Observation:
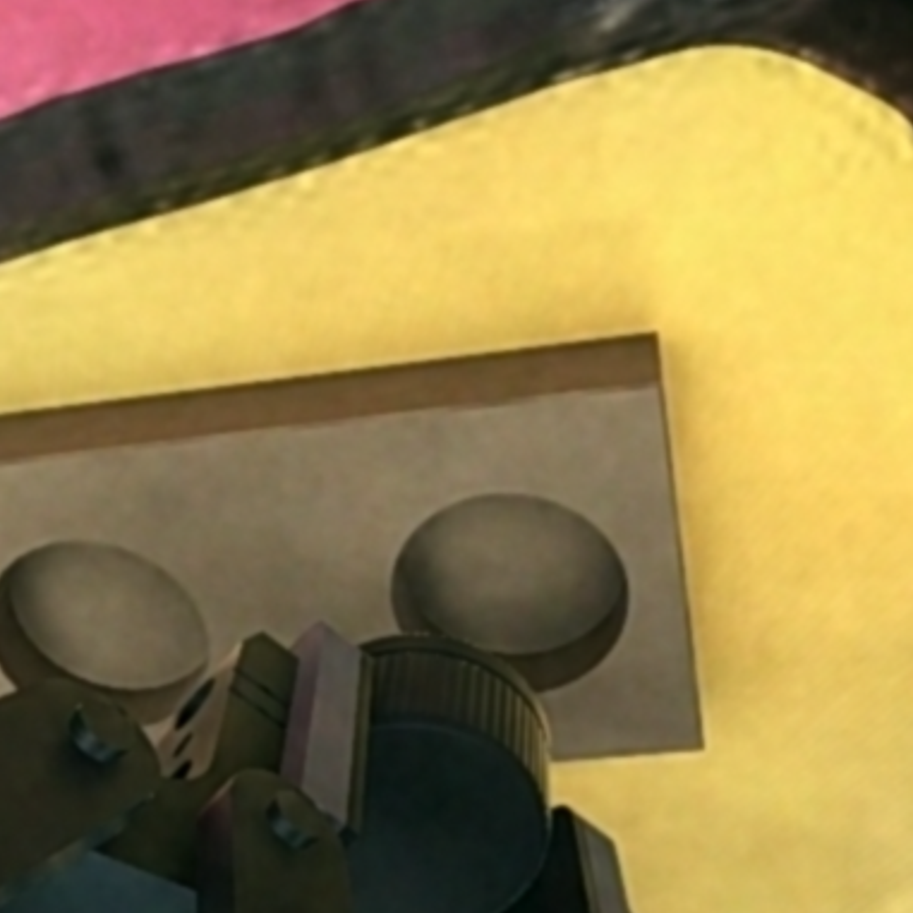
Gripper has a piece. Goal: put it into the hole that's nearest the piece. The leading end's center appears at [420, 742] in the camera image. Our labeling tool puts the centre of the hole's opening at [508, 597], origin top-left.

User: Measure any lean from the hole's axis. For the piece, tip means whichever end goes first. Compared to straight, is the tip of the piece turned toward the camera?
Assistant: No
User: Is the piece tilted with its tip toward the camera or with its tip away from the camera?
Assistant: It's tilted 3° with its tip away from the camera.
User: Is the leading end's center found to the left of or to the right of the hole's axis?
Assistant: Left
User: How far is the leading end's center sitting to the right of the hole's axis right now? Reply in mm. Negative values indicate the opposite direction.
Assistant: -8.7
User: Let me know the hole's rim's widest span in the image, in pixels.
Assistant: 239
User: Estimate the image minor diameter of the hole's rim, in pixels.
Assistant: 201
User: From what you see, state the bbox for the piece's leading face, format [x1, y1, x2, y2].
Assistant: [292, 632, 548, 844]
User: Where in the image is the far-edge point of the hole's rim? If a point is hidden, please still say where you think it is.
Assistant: [495, 694]
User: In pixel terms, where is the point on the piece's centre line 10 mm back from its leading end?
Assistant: [415, 794]
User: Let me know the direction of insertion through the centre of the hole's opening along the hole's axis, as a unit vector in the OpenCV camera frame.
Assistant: [0.09, -0.48, 0.87]
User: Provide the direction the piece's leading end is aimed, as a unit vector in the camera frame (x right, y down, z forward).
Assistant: [0.05, -0.44, 0.90]
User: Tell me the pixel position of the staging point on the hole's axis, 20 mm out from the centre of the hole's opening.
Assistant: [500, 684]
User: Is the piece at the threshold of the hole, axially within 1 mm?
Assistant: No
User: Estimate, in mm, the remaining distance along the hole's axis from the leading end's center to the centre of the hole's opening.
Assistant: 32.6 mm
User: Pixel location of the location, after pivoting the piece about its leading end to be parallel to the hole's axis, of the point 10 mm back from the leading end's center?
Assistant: [411, 797]
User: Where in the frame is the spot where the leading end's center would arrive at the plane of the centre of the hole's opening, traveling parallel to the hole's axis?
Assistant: [444, 593]
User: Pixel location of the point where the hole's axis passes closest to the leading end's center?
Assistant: [494, 747]
